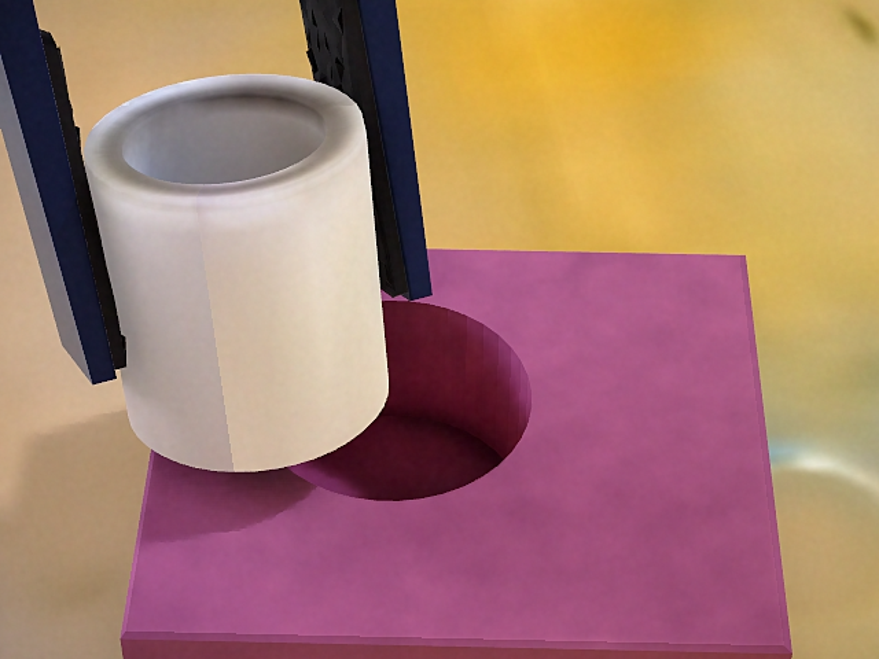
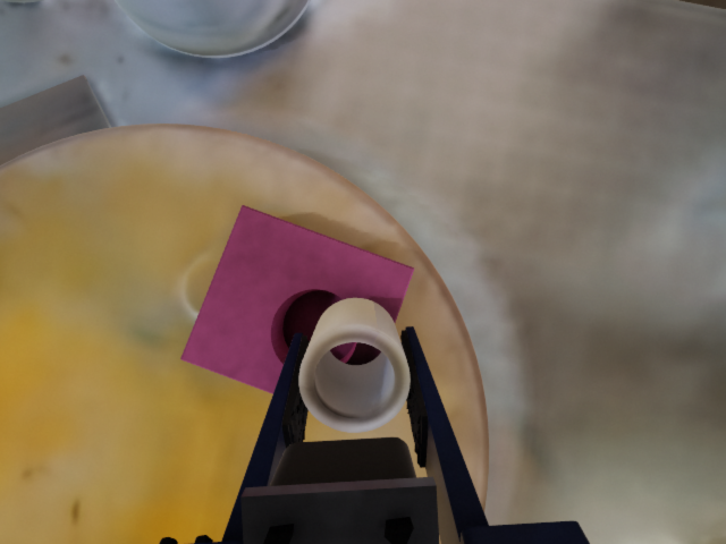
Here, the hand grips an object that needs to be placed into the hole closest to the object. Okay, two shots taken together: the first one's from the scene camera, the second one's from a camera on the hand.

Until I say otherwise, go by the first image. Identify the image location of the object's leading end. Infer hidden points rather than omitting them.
[259, 399]
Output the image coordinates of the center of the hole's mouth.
[392, 396]
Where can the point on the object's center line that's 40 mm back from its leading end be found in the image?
[230, 179]
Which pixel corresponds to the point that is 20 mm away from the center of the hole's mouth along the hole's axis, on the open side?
[391, 307]
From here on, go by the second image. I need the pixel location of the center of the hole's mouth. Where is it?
[314, 332]
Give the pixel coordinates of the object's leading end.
[355, 337]
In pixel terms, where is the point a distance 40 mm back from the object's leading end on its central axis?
[354, 372]
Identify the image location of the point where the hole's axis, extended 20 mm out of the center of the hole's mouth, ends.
[308, 337]
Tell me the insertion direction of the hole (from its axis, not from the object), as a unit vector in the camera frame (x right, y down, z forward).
[-0.01, 0.07, 1.00]
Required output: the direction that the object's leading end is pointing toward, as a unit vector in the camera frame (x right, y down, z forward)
[-0.01, -0.16, 0.99]
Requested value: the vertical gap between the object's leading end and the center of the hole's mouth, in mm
5 mm
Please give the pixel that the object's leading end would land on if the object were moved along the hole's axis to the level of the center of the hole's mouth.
[356, 336]
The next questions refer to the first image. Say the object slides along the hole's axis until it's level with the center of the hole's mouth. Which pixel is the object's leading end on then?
[260, 419]
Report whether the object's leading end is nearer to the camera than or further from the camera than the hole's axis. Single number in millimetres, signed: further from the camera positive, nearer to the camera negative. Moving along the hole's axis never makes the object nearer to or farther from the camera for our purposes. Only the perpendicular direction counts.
-4
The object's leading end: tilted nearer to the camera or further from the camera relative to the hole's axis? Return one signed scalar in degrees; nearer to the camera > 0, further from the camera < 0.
13
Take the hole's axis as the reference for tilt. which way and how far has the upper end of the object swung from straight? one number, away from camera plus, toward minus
+13°
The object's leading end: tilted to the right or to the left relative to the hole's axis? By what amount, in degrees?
Right, 3 degrees
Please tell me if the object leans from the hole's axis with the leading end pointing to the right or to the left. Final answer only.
Right
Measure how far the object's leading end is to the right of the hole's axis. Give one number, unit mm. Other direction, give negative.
-22
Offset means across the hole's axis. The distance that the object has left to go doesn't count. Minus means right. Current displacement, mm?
22 mm
